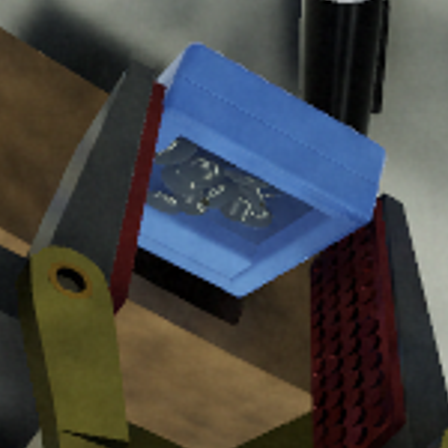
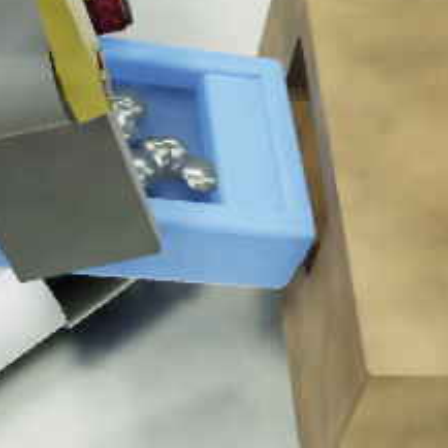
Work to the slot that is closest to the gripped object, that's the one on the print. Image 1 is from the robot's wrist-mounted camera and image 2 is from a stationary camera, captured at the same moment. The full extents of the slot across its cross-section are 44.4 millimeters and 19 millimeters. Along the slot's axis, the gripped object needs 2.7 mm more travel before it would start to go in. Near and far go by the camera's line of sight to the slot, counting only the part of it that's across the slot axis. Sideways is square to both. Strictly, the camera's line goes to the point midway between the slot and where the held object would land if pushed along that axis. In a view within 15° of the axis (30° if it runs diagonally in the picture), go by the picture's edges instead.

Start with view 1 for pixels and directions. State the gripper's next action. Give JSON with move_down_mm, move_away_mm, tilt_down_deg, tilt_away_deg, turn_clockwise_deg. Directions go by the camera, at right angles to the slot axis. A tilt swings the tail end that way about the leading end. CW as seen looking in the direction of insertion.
{"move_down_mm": 2.9, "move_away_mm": -3.0, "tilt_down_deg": -1, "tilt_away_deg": 8, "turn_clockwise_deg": 1}
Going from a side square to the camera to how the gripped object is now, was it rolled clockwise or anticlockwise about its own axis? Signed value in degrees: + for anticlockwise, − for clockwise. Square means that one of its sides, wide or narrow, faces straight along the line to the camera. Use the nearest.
26.7
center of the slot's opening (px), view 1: [162, 246]
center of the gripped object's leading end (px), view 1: [167, 224]
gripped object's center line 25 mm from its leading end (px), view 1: [215, 185]
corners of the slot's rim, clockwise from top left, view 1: [89, 163], [256, 259], [236, 328], [59, 231]
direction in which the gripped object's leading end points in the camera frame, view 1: [-0.49, 0.43, 0.76]
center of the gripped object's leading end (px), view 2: [285, 172]
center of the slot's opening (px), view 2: [303, 153]
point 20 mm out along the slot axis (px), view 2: [195, 148]
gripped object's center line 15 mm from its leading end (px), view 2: [208, 164]
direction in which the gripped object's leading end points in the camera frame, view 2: [0.93, 0.10, 0.36]
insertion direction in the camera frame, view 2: [0.97, 0.04, 0.24]
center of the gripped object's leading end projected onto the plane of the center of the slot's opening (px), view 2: [299, 172]
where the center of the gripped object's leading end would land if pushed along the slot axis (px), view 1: [161, 229]
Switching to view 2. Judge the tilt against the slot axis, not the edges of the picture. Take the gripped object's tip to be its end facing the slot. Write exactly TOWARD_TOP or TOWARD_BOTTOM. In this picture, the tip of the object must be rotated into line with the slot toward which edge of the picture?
TOWARD_TOP
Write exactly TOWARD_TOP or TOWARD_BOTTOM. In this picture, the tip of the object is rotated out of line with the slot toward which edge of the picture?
TOWARD_BOTTOM
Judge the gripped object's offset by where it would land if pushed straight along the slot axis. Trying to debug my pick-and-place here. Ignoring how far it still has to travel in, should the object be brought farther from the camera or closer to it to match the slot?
Closer
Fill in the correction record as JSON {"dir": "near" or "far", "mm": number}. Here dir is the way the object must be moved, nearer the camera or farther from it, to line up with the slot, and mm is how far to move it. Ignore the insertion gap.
{"dir": "near", "mm": 2.0}
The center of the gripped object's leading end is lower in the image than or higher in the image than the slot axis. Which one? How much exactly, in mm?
lower, 3.6 mm
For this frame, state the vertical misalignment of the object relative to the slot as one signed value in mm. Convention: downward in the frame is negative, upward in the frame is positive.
-3.6 mm
